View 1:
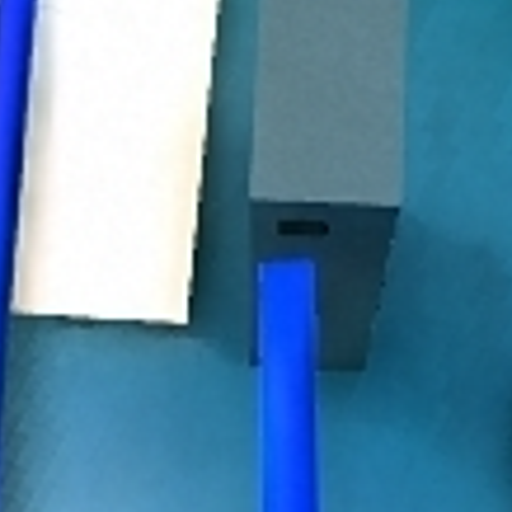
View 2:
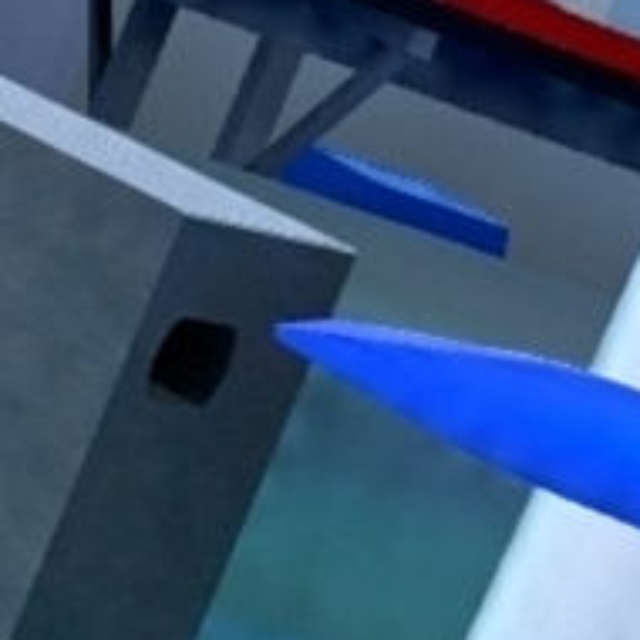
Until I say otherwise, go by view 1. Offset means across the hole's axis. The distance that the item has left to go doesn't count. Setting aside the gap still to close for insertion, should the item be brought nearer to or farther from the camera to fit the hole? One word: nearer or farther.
farther

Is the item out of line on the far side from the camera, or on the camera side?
On the camera side, 6.2 mm.

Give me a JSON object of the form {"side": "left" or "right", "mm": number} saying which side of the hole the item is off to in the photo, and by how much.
{"side": "left", "mm": 1.8}

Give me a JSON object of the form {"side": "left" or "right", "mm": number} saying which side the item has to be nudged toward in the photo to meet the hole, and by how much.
{"side": "right", "mm": 1.8}

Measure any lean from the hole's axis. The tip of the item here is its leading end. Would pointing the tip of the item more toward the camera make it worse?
No

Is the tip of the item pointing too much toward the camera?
No

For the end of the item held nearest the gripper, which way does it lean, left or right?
right

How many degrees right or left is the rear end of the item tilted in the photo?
3.1° right.

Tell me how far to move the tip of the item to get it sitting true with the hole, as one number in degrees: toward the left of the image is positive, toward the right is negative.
-3.1°
